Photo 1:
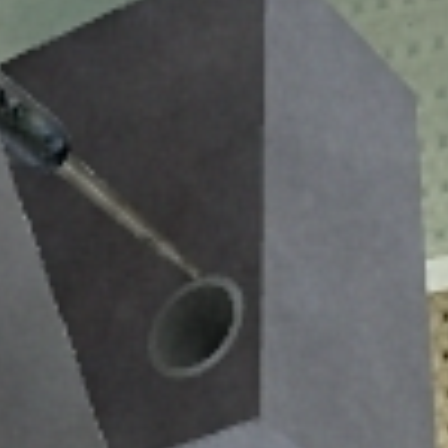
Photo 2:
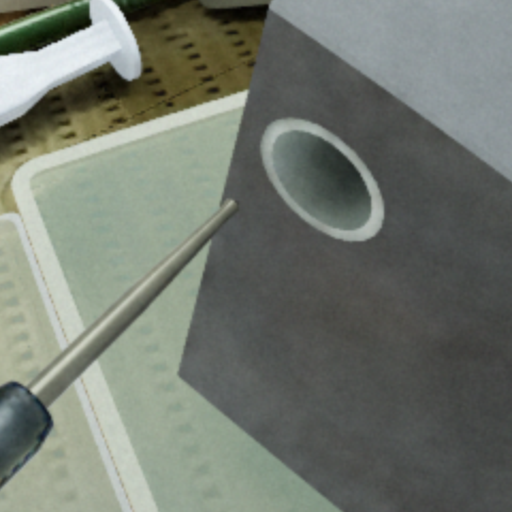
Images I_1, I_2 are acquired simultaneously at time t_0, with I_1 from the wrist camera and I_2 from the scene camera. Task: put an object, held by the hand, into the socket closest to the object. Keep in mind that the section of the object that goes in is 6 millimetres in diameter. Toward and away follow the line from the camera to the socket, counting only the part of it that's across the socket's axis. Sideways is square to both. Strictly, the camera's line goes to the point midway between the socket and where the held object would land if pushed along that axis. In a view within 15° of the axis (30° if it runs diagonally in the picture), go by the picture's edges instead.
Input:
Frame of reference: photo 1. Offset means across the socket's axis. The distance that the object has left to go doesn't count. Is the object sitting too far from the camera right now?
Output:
No
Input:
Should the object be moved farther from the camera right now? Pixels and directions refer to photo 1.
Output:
Yes
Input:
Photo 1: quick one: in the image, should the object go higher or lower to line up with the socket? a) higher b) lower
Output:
b
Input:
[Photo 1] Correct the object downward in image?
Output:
Yes
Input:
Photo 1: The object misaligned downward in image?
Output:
No
